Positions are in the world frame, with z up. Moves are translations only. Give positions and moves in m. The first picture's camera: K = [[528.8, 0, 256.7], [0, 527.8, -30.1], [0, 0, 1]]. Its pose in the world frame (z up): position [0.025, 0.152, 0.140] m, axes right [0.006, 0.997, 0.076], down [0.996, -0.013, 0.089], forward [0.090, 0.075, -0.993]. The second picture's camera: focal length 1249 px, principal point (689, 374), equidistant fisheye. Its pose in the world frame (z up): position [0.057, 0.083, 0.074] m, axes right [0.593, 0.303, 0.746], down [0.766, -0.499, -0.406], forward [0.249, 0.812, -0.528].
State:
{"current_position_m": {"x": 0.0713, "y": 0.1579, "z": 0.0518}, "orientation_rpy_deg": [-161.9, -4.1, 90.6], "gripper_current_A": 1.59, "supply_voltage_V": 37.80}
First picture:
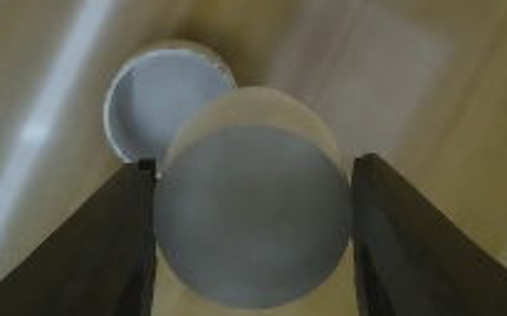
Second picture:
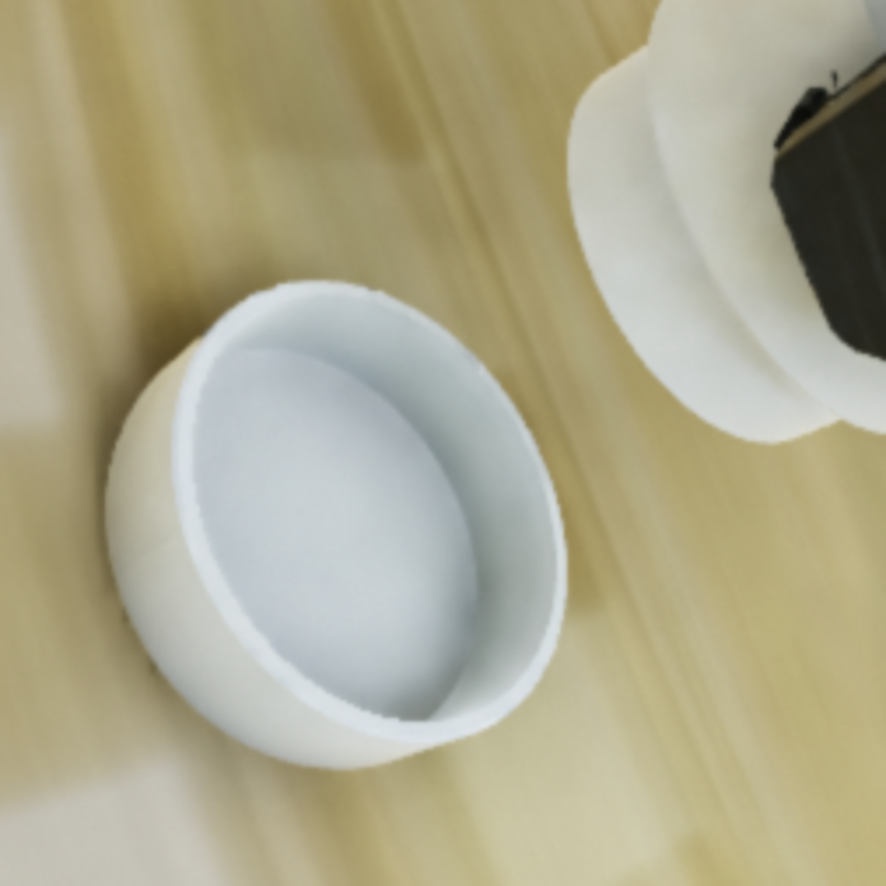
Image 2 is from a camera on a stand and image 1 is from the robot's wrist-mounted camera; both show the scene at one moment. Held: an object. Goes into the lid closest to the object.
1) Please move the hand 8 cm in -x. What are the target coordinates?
{"x": -0.0087, "y": 0.1579, "z": 0.0518}

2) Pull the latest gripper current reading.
1.59 A
